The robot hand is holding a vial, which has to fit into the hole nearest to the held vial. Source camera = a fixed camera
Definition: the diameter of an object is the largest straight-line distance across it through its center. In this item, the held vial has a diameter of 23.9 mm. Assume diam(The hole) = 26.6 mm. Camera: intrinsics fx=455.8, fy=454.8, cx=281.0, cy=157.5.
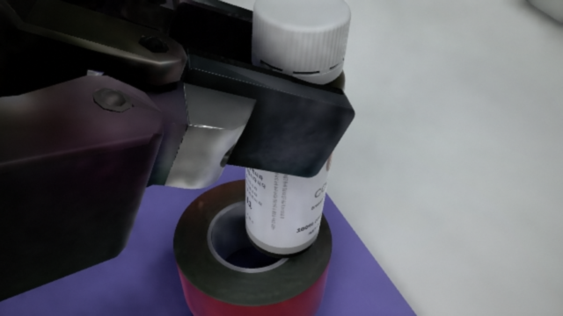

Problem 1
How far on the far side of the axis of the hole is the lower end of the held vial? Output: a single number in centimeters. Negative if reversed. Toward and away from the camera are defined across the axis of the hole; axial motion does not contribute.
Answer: 0.1

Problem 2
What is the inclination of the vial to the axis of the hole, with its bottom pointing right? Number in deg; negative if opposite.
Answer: -1

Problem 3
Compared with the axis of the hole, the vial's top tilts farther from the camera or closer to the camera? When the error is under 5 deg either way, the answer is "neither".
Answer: neither

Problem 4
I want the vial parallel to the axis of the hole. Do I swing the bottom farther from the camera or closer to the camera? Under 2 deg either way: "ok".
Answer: ok
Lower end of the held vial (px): x=281, y=230
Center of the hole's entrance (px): x=252, y=233
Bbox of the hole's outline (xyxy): [211, 202, 293, 267]
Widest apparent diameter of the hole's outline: 81 px
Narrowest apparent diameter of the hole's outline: 65 px
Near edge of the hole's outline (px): x=251, y=268
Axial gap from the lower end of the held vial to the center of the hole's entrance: 0.1 cm
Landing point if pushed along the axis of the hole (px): x=281, y=231
